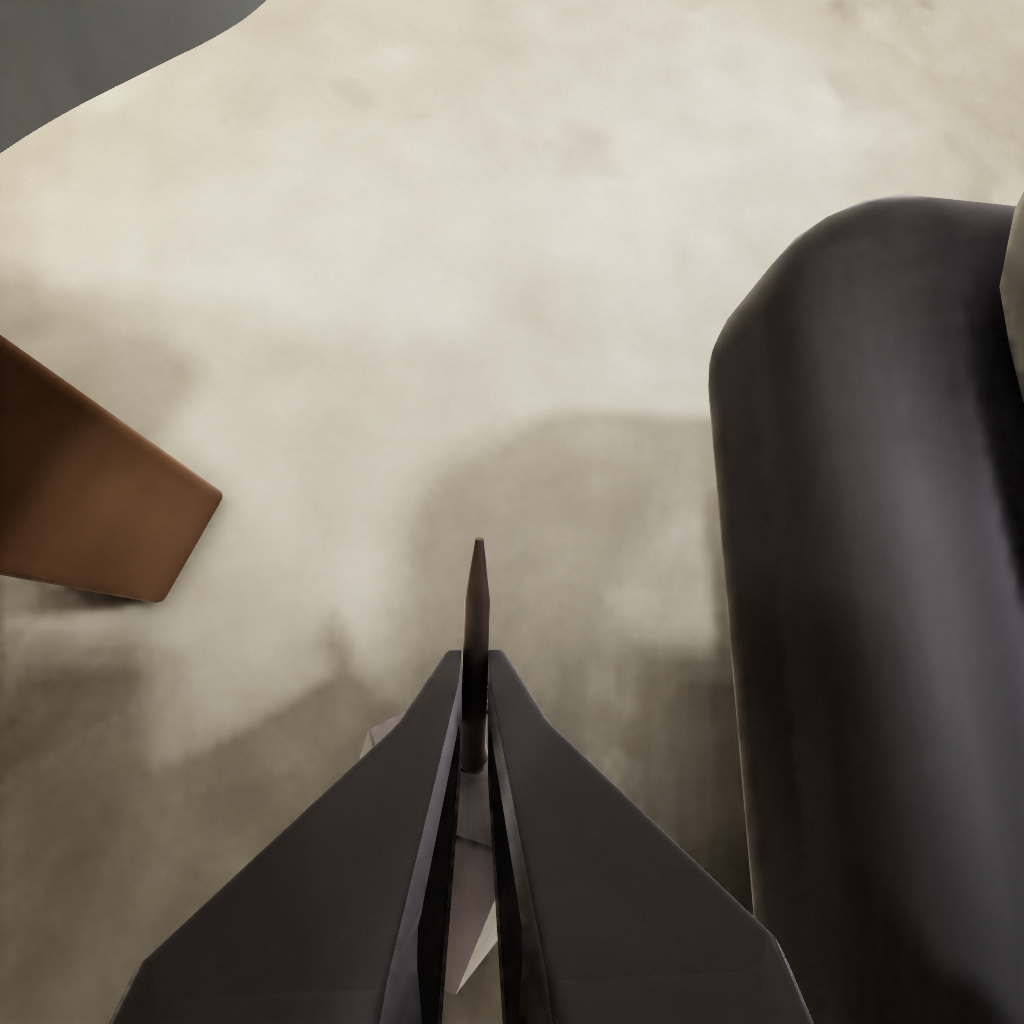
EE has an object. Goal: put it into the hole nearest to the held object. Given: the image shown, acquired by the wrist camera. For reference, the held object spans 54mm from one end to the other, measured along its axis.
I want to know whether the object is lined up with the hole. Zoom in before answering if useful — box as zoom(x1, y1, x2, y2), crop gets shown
zoom(390, 660, 580, 850)
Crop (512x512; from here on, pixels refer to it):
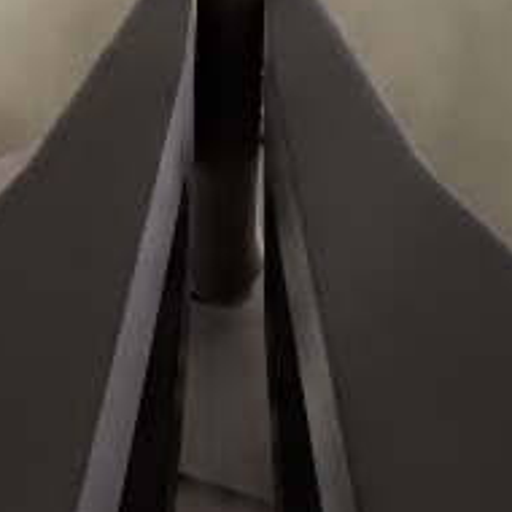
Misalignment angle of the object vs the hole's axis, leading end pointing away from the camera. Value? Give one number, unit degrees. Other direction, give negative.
7
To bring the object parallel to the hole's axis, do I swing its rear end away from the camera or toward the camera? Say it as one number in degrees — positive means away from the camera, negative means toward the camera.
7
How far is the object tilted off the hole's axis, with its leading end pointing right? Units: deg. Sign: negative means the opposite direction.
14
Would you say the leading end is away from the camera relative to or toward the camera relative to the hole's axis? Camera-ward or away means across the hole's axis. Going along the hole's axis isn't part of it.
Toward
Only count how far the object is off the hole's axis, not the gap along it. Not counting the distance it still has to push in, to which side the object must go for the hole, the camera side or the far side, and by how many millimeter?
To the far side, 3.9 mm.
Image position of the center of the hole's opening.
(212, 272)
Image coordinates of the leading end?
(222, 274)
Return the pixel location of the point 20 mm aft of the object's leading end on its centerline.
(228, 74)
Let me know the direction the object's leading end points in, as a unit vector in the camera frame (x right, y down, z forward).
[-0.05, 0.94, 0.33]
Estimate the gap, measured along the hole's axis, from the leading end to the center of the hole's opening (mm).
3.3 mm
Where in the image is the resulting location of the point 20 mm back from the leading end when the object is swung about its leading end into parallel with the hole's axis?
(296, 73)
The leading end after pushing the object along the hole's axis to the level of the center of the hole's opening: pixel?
(210, 306)
